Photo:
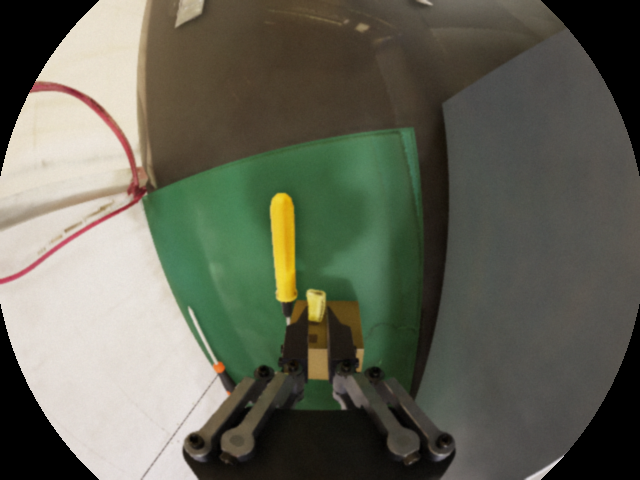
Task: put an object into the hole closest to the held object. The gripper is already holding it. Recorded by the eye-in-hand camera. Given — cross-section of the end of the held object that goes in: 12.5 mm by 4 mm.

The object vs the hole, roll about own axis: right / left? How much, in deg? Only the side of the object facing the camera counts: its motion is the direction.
2 degrees left

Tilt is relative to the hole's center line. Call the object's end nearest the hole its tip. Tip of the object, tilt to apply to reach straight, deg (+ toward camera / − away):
20°

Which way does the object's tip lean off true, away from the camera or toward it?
Away

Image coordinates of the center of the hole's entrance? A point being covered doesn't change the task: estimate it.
[308, 321]

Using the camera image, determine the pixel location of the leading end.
[314, 319]

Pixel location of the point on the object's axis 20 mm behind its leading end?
[316, 305]

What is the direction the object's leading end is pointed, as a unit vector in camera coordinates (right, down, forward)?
[-0.08, 0.77, 0.63]

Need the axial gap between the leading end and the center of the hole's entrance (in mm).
2.5

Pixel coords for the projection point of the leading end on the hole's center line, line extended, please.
[308, 319]

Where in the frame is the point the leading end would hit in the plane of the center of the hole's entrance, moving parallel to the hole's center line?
[314, 321]
